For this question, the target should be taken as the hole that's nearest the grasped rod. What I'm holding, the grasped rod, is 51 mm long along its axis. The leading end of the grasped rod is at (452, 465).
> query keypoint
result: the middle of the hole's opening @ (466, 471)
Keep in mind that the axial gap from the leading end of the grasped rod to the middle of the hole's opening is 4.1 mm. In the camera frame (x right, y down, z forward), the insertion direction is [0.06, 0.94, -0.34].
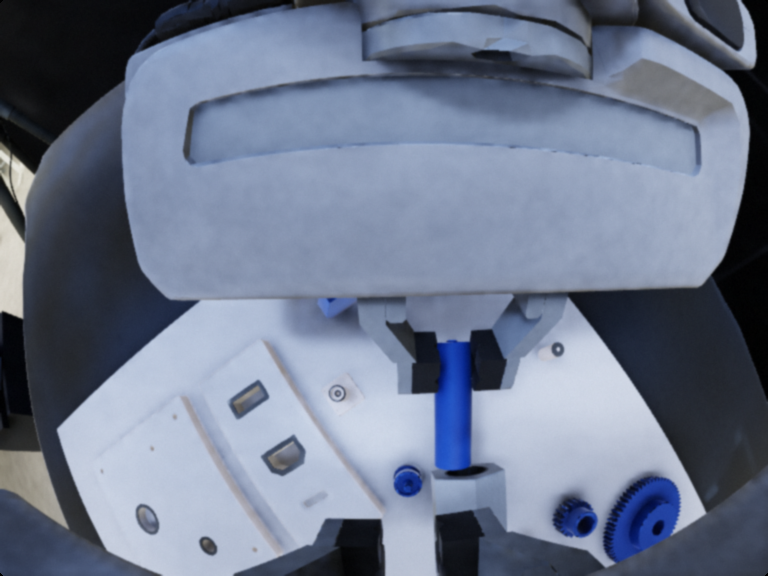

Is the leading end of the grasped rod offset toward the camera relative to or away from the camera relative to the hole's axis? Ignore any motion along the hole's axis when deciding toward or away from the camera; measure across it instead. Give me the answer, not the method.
toward
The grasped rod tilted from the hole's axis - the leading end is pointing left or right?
left
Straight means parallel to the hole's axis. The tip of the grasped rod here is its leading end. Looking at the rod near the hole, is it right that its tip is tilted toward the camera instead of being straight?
No
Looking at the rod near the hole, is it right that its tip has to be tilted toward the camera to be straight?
Yes
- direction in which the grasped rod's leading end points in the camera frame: [0.01, 0.98, -0.18]
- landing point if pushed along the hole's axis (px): (453, 474)
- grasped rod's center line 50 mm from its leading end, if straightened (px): (442, 343)
